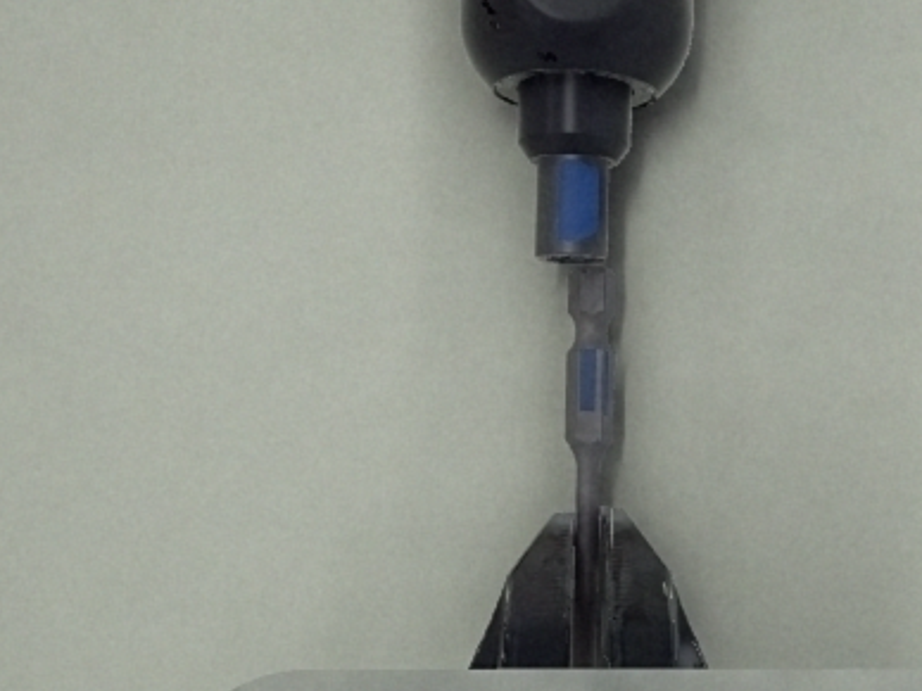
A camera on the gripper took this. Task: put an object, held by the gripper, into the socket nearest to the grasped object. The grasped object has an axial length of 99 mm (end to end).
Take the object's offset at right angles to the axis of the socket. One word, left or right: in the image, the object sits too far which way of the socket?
right
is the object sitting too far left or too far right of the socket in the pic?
too far right
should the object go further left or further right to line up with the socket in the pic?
further left
